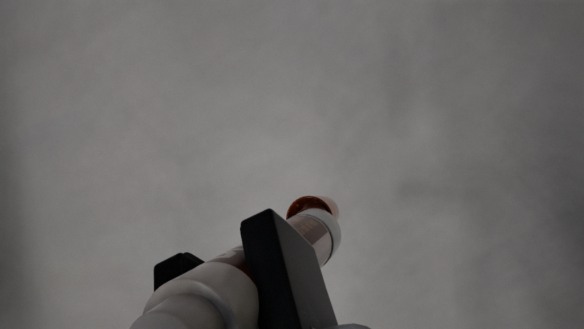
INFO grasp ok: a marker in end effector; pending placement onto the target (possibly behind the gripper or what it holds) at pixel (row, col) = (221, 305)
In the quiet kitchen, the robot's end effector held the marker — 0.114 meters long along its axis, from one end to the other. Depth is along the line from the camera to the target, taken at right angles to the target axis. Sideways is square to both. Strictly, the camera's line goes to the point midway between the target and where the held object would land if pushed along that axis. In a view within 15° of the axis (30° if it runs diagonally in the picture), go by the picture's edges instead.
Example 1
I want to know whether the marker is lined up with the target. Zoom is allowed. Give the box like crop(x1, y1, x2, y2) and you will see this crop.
crop(260, 190, 360, 290)
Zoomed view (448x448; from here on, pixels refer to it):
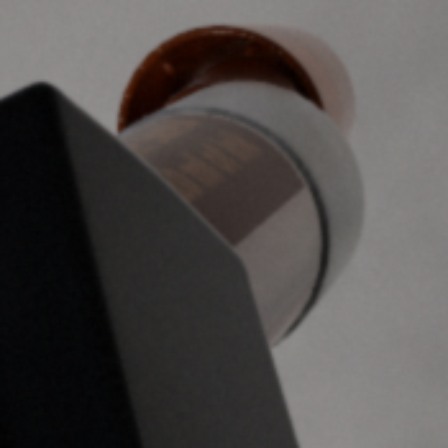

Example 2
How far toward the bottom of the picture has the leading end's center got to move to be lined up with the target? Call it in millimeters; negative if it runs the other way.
-5.5

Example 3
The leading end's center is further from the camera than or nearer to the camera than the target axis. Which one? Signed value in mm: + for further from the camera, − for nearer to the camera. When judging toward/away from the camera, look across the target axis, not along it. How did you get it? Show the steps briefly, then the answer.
Leading end at [248, 198], target at [204, 142]
Gap along the axis ≈ 10.0 mm
Pushed straight on, it lands at [276, 179]
Its miss has a component of 42.1 px nearer to the camera
Scale that way ≈ 12.0 px/mm
Offset = 42.1 / 12.0 = 3.5 mm
Answer: -3.5

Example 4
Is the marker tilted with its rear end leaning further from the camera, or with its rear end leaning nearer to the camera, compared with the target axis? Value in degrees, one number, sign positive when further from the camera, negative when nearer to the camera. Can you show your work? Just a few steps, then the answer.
If it were straight, the marker would be seen about 15° from end-on
It's seen about 16° from end-on
Its rear end leans 16 - 15 = 1° further from the camera, so its leading end points nearer to the camera
Answer: 1

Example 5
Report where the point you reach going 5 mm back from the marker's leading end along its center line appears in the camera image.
[234, 209]

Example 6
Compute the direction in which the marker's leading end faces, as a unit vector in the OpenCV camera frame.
[0.26, -0.03, 0.97]

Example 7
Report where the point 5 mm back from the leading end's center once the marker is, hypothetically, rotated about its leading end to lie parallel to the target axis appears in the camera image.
[233, 208]

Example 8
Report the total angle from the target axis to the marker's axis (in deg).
1
